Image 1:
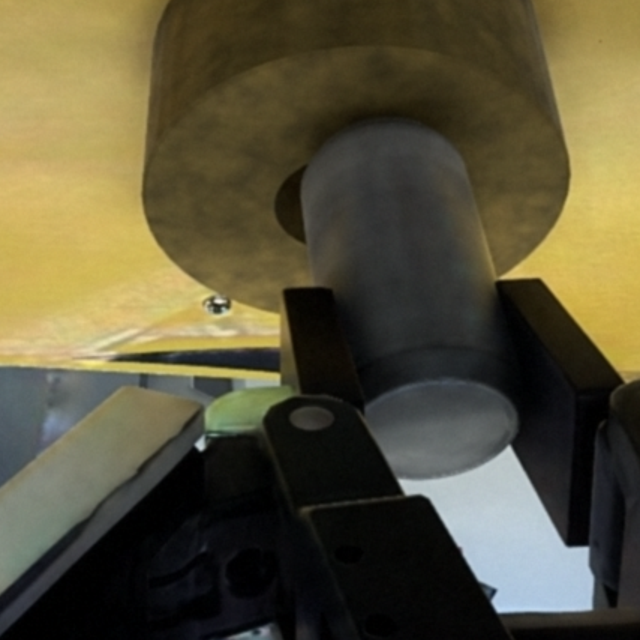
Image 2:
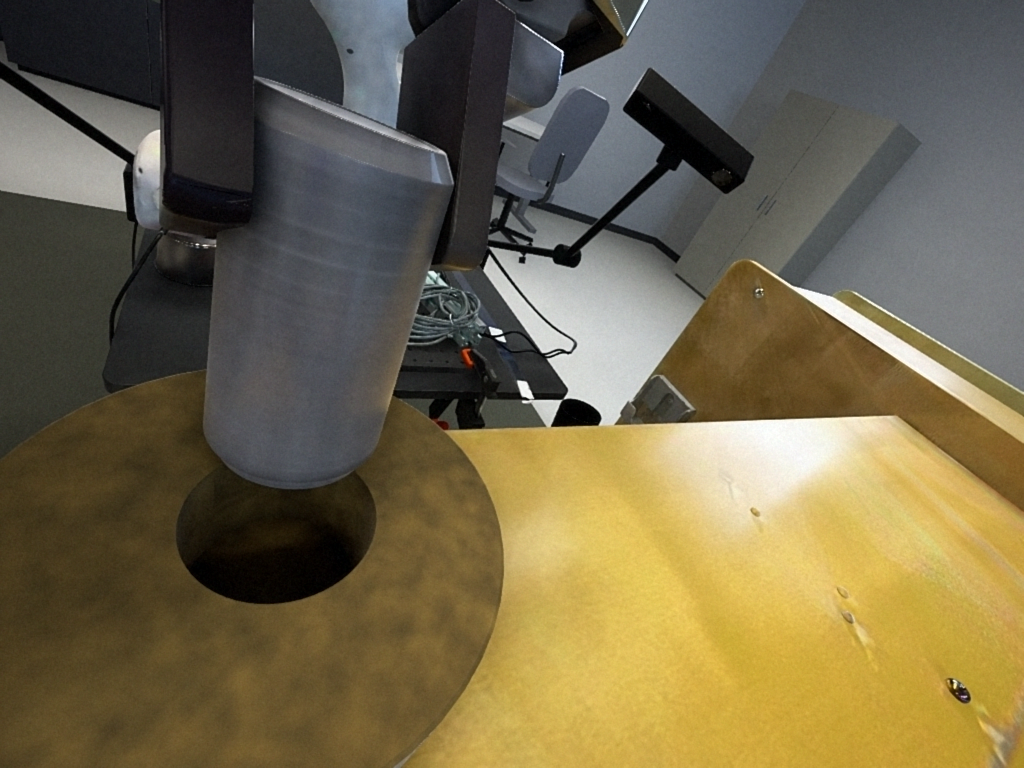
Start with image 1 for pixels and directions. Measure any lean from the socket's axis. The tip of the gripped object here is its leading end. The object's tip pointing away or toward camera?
away
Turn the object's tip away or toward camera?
toward
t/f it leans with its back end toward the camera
true
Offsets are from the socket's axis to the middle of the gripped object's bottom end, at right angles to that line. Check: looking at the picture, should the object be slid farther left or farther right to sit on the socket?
Farther left
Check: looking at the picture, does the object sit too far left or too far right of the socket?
Too far right
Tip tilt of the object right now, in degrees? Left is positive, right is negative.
+4°
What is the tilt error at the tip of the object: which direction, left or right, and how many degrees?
Left, 4°
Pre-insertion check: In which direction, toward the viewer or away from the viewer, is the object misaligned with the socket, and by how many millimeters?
Toward the viewer, 12.3 mm
